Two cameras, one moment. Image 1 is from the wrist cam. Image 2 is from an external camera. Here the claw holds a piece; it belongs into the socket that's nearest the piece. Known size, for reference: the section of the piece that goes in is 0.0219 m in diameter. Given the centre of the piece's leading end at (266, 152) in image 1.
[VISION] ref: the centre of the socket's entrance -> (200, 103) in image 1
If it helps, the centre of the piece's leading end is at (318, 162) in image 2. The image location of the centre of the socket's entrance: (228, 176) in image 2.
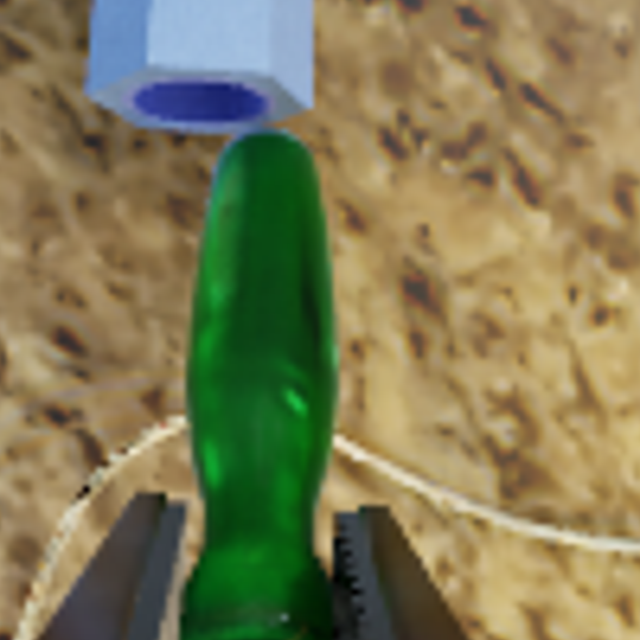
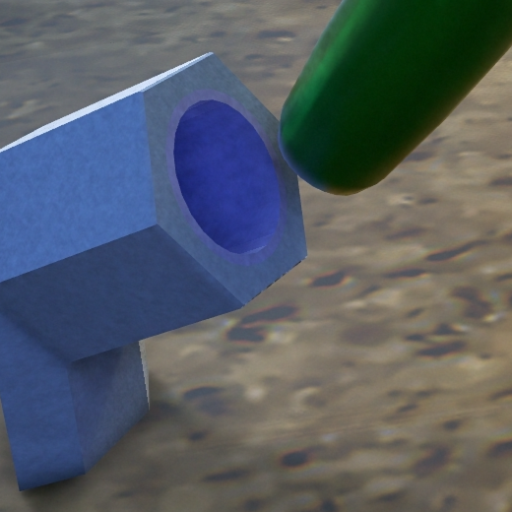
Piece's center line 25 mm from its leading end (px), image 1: (264, 263)
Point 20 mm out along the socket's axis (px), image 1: (195, 213)
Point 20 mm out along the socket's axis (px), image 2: (334, 136)
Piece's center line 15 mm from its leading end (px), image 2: (367, 96)
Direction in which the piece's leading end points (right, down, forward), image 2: [-0.43, 0.59, 0.69]
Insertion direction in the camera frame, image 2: [-0.73, 0.24, 0.64]
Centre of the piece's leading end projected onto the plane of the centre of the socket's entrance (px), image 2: (282, 175)
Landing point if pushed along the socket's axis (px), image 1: (267, 115)
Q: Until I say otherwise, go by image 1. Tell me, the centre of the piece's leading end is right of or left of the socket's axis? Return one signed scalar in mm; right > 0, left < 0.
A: 12.3
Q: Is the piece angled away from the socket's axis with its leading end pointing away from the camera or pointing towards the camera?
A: Away
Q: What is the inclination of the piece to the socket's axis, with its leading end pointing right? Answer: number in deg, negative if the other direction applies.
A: 1
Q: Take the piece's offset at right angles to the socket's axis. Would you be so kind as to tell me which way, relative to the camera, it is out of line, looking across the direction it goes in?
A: Away from the camera
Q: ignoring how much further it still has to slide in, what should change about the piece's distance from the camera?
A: make it closer
